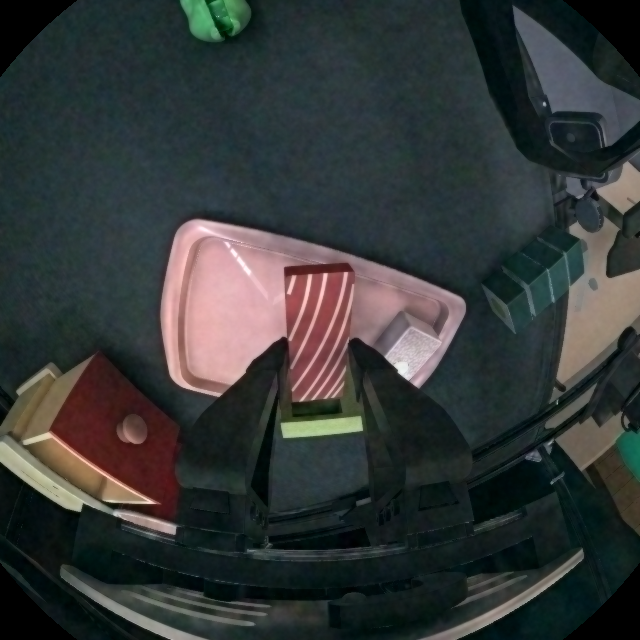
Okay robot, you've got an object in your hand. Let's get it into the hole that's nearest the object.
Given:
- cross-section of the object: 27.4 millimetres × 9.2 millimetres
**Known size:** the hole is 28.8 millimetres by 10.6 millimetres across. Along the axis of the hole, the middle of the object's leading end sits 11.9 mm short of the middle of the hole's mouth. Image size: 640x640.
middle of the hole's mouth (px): (316, 408)
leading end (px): (316, 393)
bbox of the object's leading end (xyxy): [290, 384, 342, 403]
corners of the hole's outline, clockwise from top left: (291, 402), (339, 398), (342, 413), (291, 417)
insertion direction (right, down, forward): [0.00, 0.83, 0.56]
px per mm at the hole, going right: 1.7
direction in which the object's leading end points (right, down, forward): [-0.02, 0.83, 0.56]
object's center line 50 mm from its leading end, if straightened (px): (315, 317)

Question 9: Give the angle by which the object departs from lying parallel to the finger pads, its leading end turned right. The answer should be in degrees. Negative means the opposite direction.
0

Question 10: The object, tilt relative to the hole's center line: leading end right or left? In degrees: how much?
left, 1°

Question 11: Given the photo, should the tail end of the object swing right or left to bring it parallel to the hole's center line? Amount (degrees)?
left, 1°

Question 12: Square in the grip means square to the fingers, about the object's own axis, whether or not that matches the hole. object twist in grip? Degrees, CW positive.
-10°

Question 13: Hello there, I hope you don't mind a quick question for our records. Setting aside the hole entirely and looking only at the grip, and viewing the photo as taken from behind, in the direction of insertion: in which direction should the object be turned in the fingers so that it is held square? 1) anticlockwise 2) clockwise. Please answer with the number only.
2

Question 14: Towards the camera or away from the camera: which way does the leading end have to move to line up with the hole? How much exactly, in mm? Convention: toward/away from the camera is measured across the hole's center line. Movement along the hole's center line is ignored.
towards, 1 mm

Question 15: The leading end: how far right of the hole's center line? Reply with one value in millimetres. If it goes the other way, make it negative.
0

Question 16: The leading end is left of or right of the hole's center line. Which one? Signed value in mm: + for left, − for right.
0

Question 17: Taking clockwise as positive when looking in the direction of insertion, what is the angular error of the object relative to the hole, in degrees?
-5°

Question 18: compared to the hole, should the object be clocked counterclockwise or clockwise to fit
clockwise

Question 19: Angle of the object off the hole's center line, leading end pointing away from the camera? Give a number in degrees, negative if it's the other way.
0
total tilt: 1°
